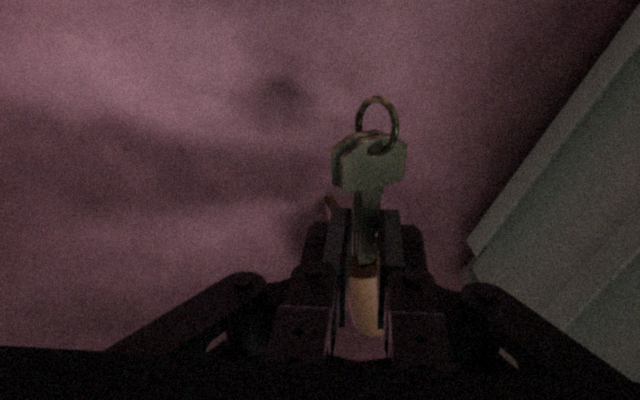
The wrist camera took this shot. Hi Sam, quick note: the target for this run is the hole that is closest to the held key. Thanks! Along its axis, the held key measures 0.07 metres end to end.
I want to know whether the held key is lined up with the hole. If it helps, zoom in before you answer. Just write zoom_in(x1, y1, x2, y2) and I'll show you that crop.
zoom_in(300, 210, 400, 310)
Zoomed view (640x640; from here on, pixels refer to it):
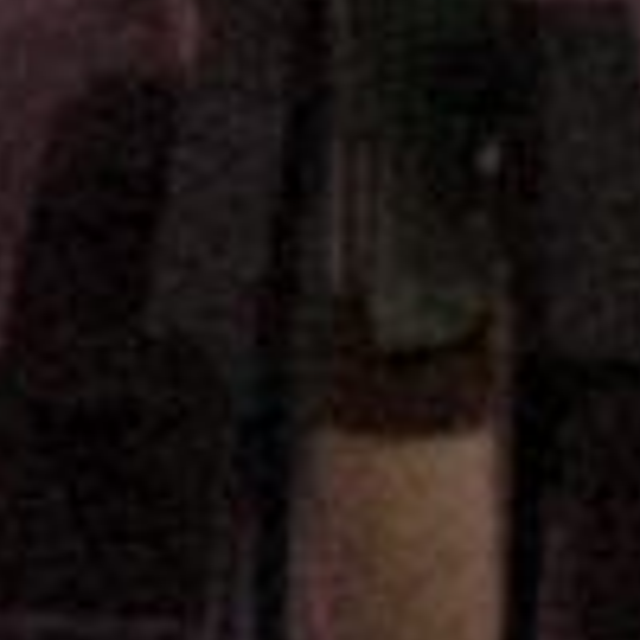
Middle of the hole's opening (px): [419, 313]
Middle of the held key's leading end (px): [402, 310]
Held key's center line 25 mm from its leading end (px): [415, 26]
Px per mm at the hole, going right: 17.3
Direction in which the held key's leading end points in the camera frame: [0.03, 0.66, 0.75]
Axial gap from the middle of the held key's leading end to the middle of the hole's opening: 4.2 mm
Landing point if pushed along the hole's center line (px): [411, 358]
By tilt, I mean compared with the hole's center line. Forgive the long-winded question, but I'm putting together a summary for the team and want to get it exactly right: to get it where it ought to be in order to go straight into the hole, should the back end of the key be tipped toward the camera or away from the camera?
Away
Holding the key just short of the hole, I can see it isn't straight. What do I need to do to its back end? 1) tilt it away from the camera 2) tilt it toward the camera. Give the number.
1
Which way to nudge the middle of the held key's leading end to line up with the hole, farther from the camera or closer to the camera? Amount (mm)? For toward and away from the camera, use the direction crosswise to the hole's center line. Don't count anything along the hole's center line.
Farther, 3.4 mm
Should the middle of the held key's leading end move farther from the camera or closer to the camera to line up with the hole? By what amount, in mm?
Farther, 3.4 mm
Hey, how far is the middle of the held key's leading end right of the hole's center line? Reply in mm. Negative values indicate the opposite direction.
-0.9
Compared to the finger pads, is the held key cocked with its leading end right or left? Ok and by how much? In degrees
Left, 0.7°
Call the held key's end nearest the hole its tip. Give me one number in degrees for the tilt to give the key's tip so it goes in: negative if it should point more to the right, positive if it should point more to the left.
-7.4°
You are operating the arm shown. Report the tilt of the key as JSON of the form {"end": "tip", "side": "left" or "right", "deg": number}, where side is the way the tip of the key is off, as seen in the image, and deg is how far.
{"end": "tip", "side": "left", "deg": 7.4}
